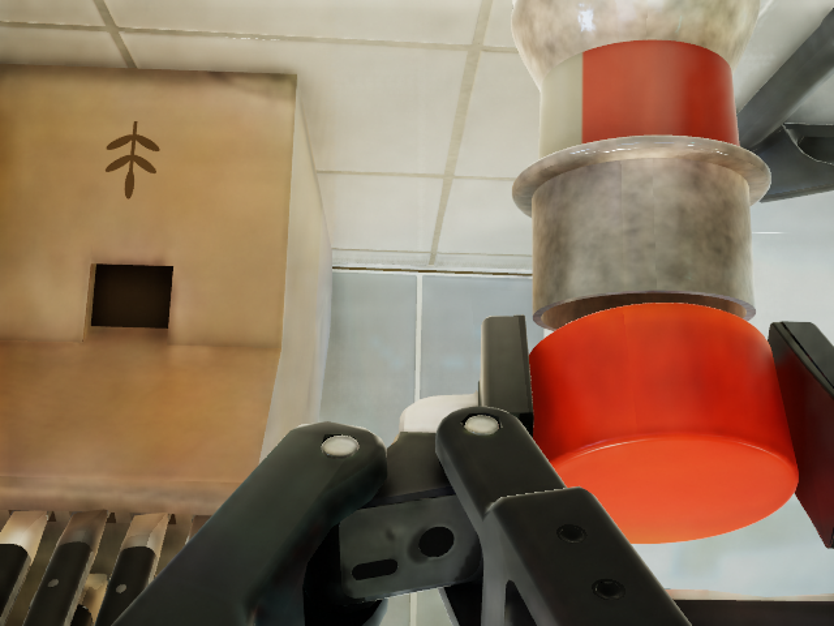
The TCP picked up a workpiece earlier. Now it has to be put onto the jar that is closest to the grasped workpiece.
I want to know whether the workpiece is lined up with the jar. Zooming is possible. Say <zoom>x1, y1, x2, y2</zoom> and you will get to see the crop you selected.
<zoom>410, 180, 820, 590</zoom>
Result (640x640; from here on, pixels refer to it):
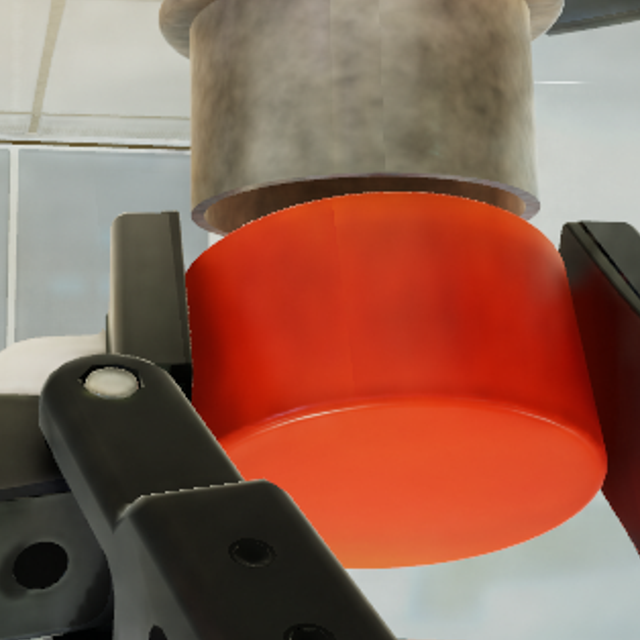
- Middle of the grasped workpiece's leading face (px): [364, 299]
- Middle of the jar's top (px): [361, 214]
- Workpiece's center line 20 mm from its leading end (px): [385, 464]
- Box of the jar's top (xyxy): [190, 172, 539, 249]
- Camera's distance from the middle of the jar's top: 17.0 cm
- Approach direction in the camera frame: [0.02, -0.97, 0.23]
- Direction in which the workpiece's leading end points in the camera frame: [0.02, -0.82, 0.57]
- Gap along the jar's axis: 9.0 mm
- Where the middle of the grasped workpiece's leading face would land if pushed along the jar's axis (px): [362, 220]
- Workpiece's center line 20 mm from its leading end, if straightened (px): [370, 481]
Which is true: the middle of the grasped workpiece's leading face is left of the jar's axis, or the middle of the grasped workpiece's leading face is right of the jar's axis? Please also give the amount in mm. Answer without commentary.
Right, 0.1 mm
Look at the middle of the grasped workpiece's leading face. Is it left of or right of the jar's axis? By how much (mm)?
Right, 0.1 mm
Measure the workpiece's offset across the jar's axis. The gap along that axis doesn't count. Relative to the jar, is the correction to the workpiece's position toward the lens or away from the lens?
Toward the lens
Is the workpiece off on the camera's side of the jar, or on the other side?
the other side
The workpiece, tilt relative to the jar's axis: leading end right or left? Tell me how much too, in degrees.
Left, 5°
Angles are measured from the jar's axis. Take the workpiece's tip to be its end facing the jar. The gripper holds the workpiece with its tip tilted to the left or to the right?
The tip is tilted to the left.
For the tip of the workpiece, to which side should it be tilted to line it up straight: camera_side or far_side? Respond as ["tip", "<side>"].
["tip", "camera_side"]
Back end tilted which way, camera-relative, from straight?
Toward the camera.
